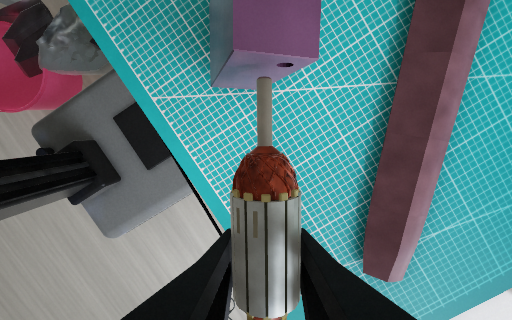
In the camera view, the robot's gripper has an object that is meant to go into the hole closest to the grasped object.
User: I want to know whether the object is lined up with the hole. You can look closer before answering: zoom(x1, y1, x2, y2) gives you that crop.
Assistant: zoom(200, 40, 320, 160)
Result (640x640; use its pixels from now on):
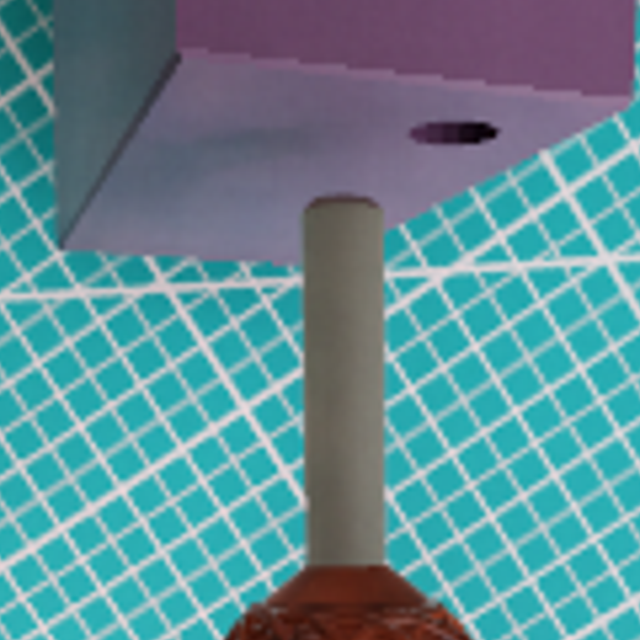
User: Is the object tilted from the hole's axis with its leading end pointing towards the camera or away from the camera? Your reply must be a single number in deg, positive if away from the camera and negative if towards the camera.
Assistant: 1
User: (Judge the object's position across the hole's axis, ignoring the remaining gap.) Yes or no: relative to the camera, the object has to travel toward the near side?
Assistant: No
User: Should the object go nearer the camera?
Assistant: No
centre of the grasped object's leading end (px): (342,201)
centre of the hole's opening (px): (453,133)
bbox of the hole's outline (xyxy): [408, 120, 498, 145]
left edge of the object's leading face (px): (300,203)
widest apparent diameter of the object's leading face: 84 px
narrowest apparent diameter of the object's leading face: 20 px
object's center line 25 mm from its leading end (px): (345,521)
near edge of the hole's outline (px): (455,120)
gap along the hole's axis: 0.58 cm
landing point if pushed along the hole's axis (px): (343,125)
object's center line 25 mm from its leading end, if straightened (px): (337,521)
